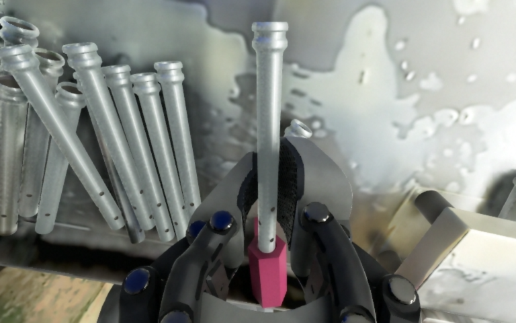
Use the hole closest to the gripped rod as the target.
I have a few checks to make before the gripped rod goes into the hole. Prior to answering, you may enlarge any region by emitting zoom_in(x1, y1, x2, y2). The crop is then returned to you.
zoom_in(210, 190, 310, 290)
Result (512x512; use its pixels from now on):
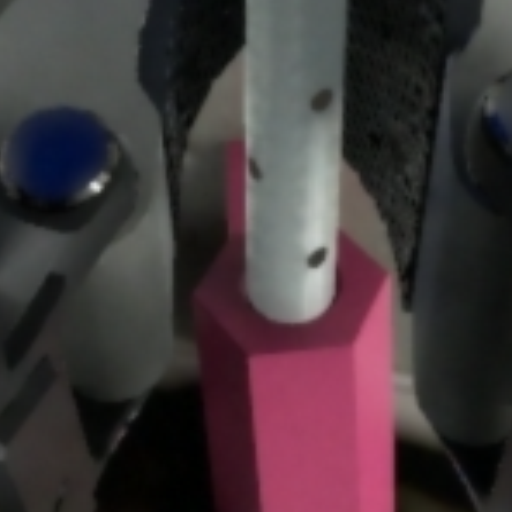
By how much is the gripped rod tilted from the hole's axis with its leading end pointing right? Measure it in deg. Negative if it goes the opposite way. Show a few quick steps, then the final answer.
Leading end at (290, 290)
30 mm back along its center line: (293, 108)
If it were straight, that would be at (278, 103)
The difference has a component of 14.6 px right
At about 8.62 px/mm, that's 14.6 / 8.62 = 1.7 mm
Its back end leans asin(1.7 / 30) = 3° that way, so its leading end points left
Answer: -3
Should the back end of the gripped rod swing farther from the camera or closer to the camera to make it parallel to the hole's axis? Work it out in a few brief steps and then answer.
Leading end at (290, 290)
30 mm back along its center line: (293, 108)
If it were straight, that would be at (278, 103)
The difference has a component of 6.1 px closer to the camera
At about 5.42 px/mm, that's 6.1 / 5.42 = 1.1 mm
Its back end leans asin(1.1 / 30) = 2° that way, so its leading end points farther from the camera
Answer: farther
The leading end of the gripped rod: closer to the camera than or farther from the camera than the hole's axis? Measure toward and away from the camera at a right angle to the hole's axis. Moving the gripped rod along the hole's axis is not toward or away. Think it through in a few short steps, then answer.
Leading end at (290, 290), hole at (291, 283)
Gap along the axis ≈ 0.7 mm
Pushed straight in, it lands at (290, 294)
Its miss has a component of 11.4 px closer to the camera
Scale that way ≈ 5.92 px/mm
Offset = 11.4 / 5.92 = 1.9 mm
Answer: closer
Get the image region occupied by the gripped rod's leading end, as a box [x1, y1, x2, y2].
[246, 256, 334, 326]
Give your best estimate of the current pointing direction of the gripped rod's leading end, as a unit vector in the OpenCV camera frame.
[0.01, 0.87, 0.49]
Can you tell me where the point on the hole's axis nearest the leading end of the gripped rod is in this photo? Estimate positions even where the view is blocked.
(290, 278)
